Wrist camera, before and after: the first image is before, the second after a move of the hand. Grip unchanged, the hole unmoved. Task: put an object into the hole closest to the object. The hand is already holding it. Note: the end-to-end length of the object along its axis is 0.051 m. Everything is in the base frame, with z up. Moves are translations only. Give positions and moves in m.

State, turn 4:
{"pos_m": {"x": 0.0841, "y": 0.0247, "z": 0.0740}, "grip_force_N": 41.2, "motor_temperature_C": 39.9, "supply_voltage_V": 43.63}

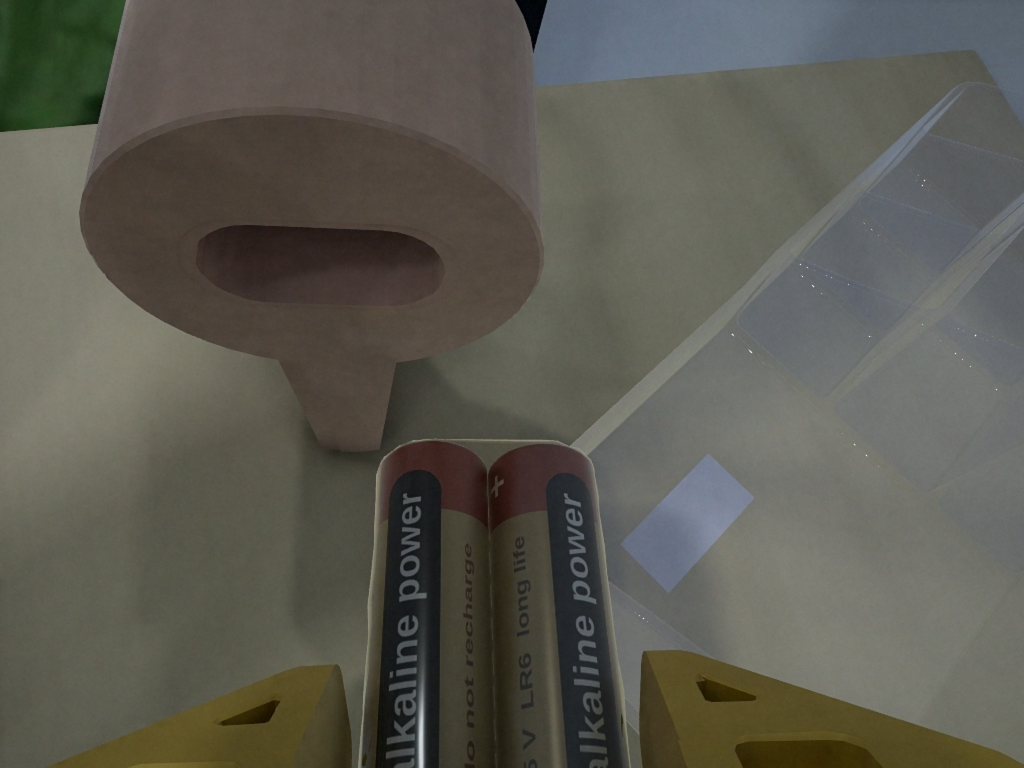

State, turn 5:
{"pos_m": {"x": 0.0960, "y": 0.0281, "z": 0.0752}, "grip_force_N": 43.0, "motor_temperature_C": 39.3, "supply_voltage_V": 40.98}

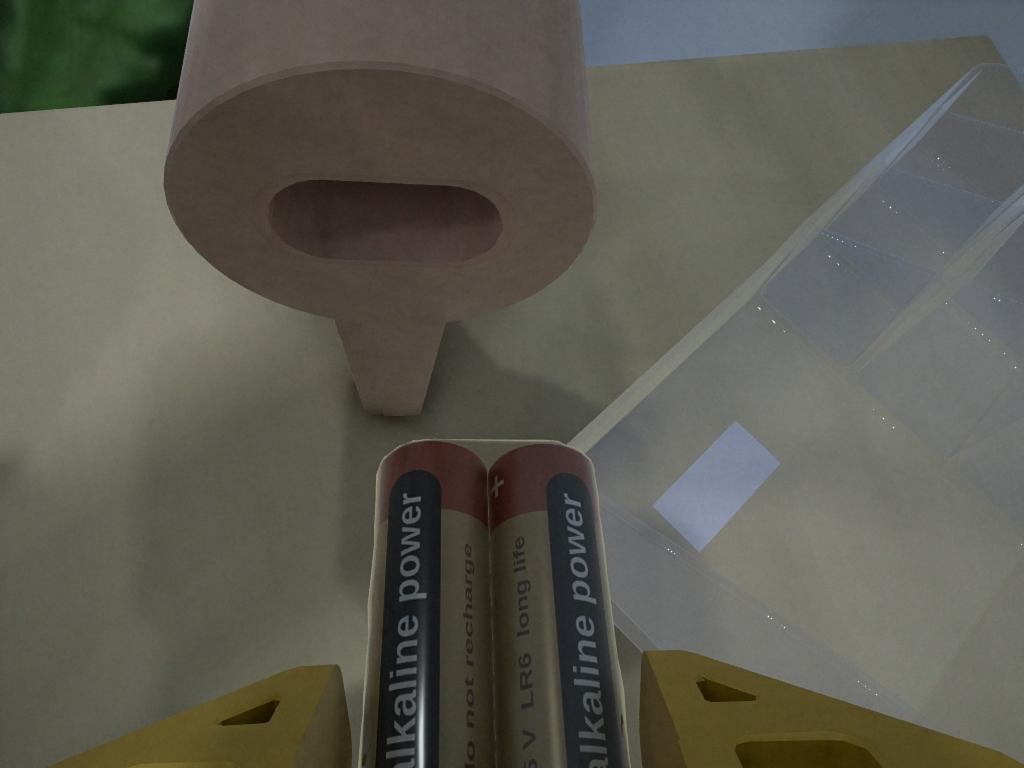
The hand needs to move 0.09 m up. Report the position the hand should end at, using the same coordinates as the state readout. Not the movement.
{"x": 0.0960, "y": 0.0281, "z": 0.1652}

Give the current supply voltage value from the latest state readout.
40.98 V
